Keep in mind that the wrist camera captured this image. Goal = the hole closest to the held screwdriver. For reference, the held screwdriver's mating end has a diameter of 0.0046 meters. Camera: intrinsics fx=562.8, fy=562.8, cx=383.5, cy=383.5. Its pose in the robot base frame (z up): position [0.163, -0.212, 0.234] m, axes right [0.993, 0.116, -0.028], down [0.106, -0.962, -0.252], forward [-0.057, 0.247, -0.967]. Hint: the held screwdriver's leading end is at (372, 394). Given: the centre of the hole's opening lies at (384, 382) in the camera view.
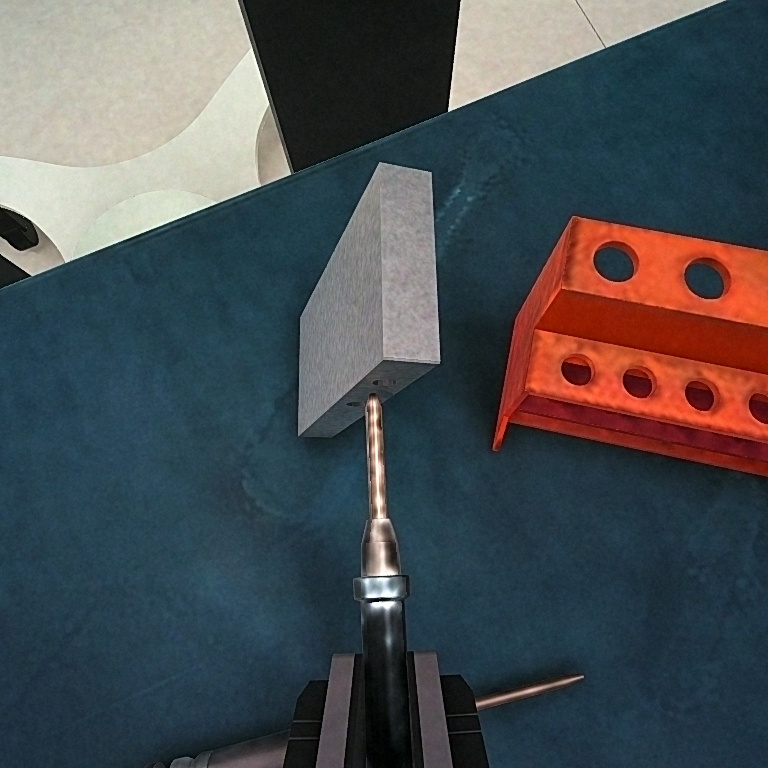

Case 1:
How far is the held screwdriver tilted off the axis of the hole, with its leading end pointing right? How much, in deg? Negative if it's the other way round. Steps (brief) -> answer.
Leading end at (372, 394)
50 mm back along its center line: (381, 585)
If it were straight, that would be at (375, 584)
The difference has a component of 6.3 px right
At about 3.98 px/mm, that's 6.3 / 3.98 = 1.6 mm
Its tail end leans asin(1.6 / 50) = 2° that way, so its leading end points left
Answer: -2
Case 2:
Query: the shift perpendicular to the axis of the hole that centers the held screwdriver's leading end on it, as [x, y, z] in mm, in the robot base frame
[3.5, 0.5, 5.9]
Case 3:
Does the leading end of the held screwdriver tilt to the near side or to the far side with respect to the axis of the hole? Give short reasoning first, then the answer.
If it were straight, the held screwdriver would be seen about 76° from end-on
It's seen about 71° from end-on
Its tail end leans 76 - 71 = 5° to the near side, so its leading end points to the far side
Answer: far side
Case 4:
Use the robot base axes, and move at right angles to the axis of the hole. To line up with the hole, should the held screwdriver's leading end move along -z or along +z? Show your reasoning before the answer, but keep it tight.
Move right ≈ 3.3 mm, along [0.99, 0.14, -0.03]
Move to the far side ≈ -6.1 mm, along [-0.03, 0.00, -1.00]
z: 3.3 × -0.03 + -6.1 × -1.0 = 6.0 mm
Answer: +z
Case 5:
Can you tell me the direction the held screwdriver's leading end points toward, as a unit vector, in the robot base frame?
[-0.17, 0.98, -0.09]
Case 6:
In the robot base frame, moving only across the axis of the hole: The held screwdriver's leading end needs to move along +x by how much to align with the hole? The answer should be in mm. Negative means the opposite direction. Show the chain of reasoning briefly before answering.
Move right ≈ 3.3 mm, along [0.99, 0.14, -0.03]
Move to the far side ≈ -6.1 mm, along [-0.03, 0.00, -1.00]
x: 3.3 × 0.99 + -6.1 × -0.03 = 3.4 mm
Answer: 3.4
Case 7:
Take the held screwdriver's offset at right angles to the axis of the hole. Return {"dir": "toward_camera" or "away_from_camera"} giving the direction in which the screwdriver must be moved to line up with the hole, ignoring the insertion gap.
{"dir": "toward_camera"}
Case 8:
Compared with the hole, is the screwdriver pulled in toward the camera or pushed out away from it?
Pushed out
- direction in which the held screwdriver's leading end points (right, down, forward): [-0.05, -0.94, 0.34]
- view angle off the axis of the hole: 75°
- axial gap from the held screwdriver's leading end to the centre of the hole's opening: 1.7 mm
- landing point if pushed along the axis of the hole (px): (372, 388)
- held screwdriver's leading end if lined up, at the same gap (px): (384, 388)
